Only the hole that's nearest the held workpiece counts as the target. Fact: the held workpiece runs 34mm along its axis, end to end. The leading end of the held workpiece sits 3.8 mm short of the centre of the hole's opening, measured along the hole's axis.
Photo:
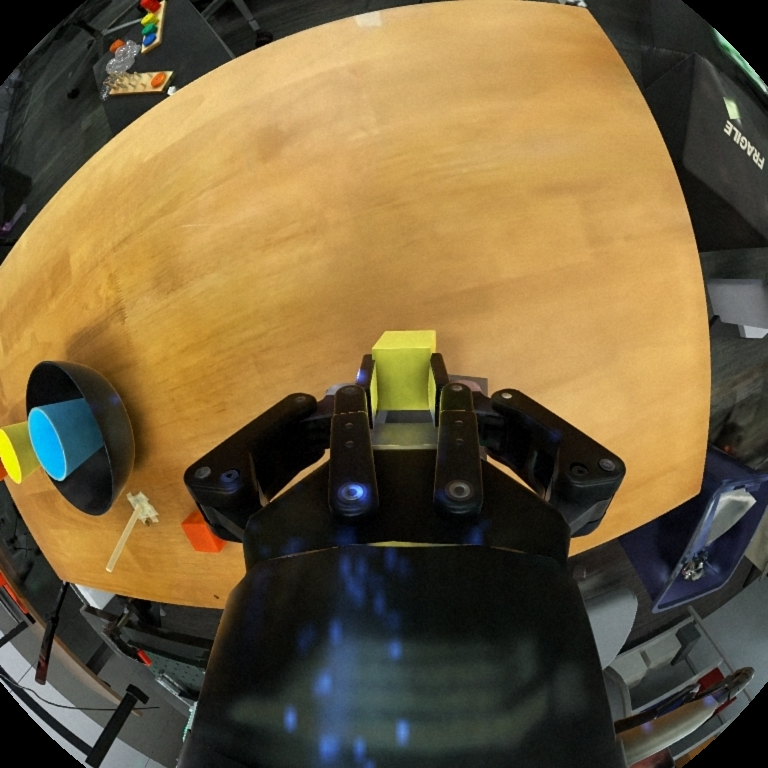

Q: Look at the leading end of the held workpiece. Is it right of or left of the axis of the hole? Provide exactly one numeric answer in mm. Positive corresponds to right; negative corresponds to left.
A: 0
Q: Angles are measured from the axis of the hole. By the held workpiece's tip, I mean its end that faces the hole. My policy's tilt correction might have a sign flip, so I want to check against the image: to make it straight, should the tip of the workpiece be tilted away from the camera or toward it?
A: The tip should be tilted away from the camera.
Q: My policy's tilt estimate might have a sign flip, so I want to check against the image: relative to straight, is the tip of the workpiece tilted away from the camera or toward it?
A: The tip is tilted toward the camera.
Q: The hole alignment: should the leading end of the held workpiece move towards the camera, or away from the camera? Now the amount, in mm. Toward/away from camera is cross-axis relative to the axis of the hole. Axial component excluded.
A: 0 mm
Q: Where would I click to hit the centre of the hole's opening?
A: (407, 402)
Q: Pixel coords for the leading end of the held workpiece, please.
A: (407, 397)
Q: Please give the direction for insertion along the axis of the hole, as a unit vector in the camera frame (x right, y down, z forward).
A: [0.07, 0.72, 0.69]
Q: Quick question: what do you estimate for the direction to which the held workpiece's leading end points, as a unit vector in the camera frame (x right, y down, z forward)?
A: [0.05, 0.90, 0.44]
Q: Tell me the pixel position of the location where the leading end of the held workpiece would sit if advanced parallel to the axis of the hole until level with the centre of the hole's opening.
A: (407, 402)
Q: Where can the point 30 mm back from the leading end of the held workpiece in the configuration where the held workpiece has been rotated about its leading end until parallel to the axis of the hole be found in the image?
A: (405, 354)
